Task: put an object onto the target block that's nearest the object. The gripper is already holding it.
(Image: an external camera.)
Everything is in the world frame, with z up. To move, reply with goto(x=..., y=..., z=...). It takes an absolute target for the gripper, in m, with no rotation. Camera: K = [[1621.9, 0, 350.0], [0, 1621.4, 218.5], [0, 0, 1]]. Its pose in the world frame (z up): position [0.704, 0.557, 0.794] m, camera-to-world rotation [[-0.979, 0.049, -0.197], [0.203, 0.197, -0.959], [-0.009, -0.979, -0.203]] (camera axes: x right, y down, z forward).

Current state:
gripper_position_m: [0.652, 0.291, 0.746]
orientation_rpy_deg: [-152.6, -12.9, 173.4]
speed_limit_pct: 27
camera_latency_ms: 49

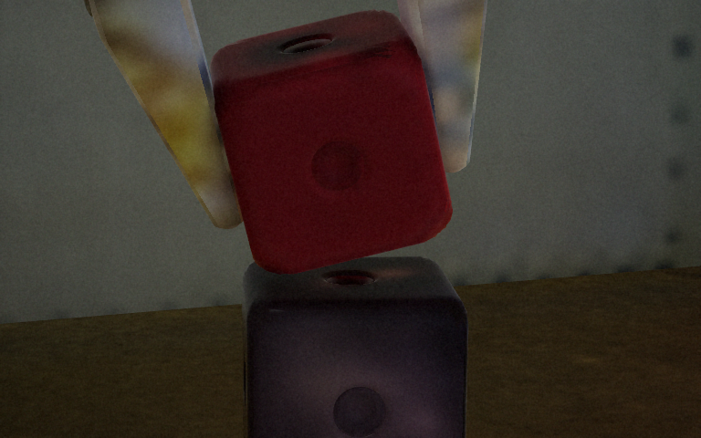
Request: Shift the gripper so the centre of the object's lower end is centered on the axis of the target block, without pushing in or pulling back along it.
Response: goto(x=0.653, y=0.293, z=0.746)
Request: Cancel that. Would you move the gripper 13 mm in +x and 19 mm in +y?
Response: goto(x=0.665, y=0.310, z=0.746)
